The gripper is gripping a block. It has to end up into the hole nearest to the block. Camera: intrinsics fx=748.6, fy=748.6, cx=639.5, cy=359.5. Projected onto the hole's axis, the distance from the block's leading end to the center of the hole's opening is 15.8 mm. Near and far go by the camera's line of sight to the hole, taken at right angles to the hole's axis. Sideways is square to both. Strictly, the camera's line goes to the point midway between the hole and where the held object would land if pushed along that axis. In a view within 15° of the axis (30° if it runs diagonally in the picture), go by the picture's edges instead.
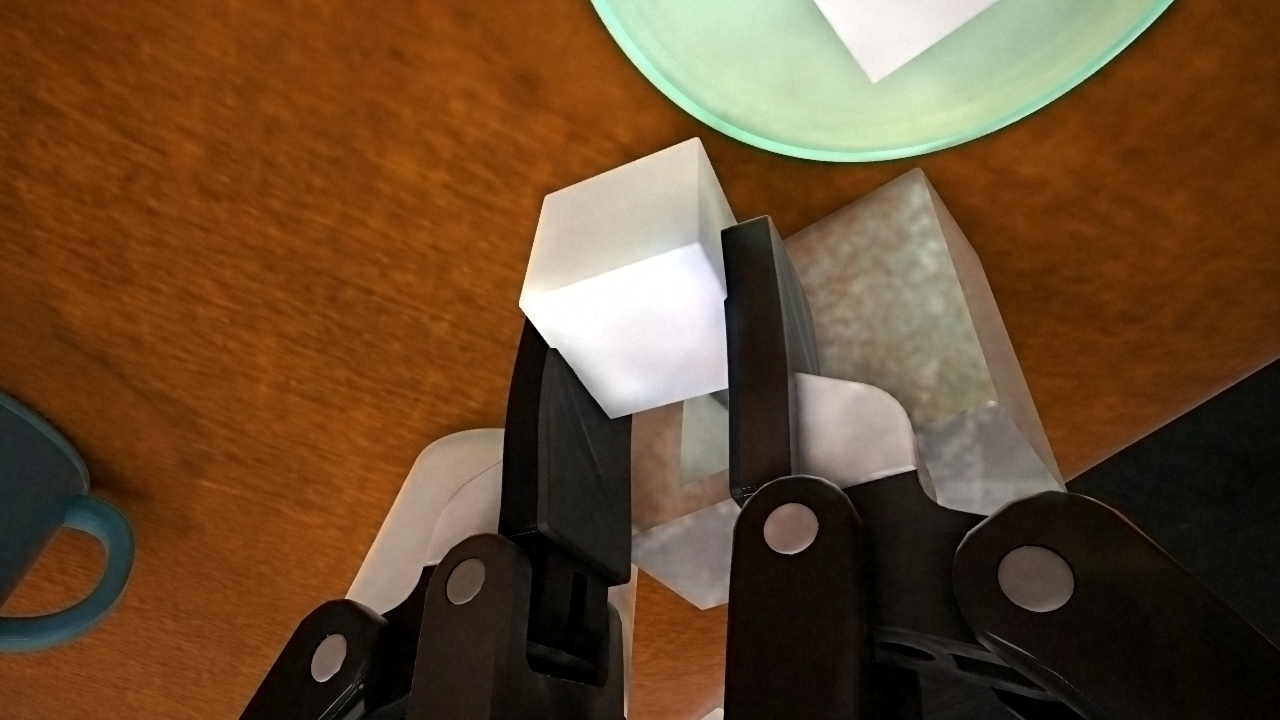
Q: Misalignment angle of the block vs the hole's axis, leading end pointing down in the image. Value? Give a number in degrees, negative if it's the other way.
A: +12

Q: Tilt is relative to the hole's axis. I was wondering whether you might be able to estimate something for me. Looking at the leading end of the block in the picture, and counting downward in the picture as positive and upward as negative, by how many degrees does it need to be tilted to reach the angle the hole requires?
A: -12°

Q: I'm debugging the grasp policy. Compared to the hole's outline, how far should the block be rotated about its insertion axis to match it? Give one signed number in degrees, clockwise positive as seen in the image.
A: 2°

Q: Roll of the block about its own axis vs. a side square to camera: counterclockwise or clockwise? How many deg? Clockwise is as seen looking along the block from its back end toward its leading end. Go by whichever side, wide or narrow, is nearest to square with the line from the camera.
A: clockwise, 21°

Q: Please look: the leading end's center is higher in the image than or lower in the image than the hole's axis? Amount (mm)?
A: 0 mm

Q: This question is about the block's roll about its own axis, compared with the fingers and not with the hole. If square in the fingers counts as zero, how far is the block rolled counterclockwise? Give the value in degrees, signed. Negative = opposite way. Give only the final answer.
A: +2

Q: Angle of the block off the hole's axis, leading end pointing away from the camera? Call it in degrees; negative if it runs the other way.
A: +9

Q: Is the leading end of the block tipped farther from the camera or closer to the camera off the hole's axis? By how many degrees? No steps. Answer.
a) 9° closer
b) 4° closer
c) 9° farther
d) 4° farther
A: c
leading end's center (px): [683, 340]
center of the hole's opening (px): [745, 396]
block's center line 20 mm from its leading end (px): [626, 240]
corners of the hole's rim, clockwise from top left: [685, 371], [808, 309], [822, 430], [678, 487]
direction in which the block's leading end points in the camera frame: [0.42, 0.65, 0.64]
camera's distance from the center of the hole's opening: 12.2 cm
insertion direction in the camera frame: [0.64, 0.57, 0.51]
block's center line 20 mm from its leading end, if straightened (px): [594, 254]
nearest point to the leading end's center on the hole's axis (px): [684, 339]
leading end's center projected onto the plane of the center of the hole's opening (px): [743, 398]
